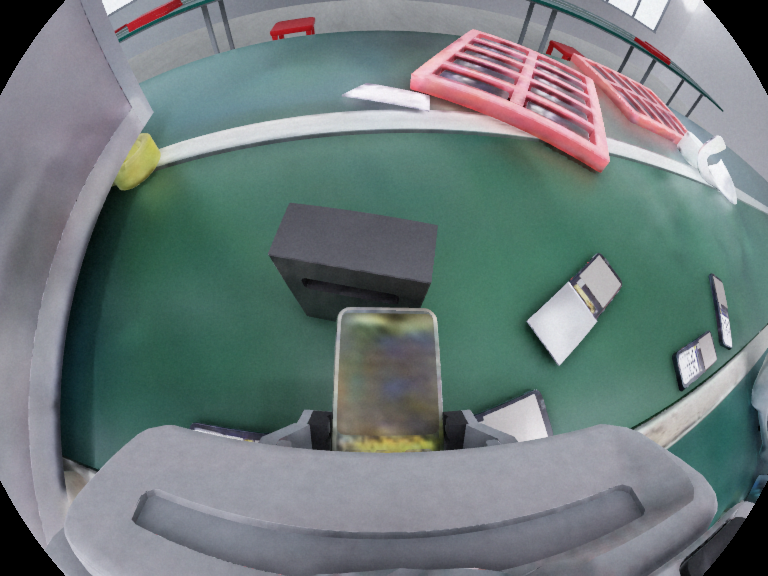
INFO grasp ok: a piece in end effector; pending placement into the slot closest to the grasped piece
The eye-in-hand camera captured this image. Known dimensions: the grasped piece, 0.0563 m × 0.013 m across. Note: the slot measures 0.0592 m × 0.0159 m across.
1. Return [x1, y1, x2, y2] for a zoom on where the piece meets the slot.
[210, 220, 520, 530]
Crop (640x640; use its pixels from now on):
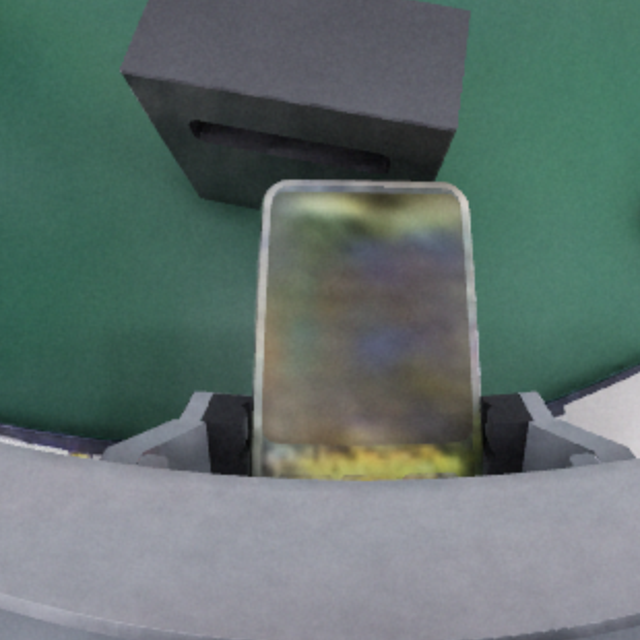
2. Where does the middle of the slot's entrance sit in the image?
(288, 147)
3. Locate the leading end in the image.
(365, 185)
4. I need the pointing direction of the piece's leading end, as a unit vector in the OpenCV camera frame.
[0.00, -0.88, 0.47]
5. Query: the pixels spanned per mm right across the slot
3.5
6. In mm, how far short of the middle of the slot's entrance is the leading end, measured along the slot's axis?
7 mm
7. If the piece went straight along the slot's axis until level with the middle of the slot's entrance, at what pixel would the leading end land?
(369, 161)
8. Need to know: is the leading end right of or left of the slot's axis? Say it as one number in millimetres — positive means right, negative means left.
24
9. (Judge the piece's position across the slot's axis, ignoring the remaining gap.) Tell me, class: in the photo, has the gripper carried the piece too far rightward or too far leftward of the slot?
It has carried it too far rightward.
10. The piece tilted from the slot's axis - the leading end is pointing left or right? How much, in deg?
left, 10°
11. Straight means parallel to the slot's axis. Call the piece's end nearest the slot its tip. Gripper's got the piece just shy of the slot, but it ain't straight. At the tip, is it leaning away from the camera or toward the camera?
Away
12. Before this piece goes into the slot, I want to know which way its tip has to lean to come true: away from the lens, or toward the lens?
Toward the lens
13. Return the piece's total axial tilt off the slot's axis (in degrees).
11°
